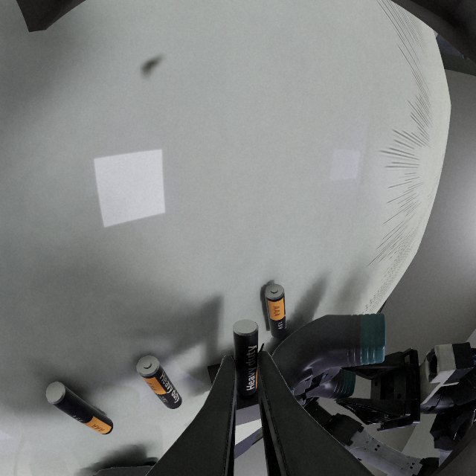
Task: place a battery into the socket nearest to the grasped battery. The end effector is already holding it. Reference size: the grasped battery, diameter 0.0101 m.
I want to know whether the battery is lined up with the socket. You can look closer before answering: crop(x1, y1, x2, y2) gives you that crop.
crop(200, 330, 300, 430)
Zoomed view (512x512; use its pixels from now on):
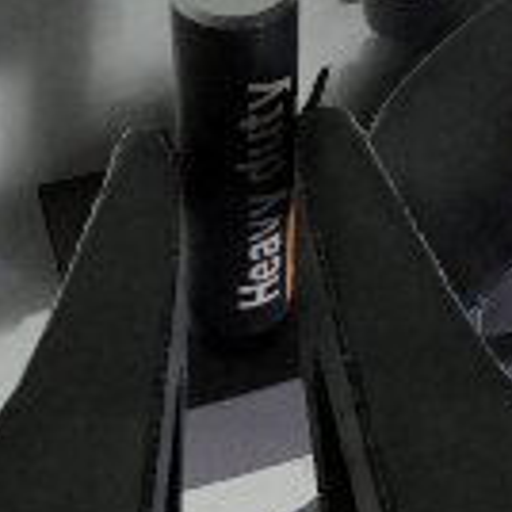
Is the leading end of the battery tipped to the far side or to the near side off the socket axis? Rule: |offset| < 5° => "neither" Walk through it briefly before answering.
If it were straight, the battery would be seen about 22° from end-on
It's seen about 34° from end-on
Its rear end leans 34 - 22 = 12° to the far side, so its leading end points to the near side
So: near side
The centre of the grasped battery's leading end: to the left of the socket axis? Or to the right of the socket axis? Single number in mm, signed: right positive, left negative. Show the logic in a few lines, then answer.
Leading end at (239, 304), socket at (239, 311)
Gap along the axis ≈ 1.3 mm
Pushed straight in, it lands at (239, 308)
Its miss has a component of 0.1 px left
Scale that way ≈ 10.12 px/mm
Offset = 0.1 / 10.12 = 0.0 mm
So: 0.0
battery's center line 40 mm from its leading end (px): (234, 19)
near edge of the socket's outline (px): (238, 358)
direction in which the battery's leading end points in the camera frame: [0.03, 0.95, 0.32]
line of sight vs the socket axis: 22°
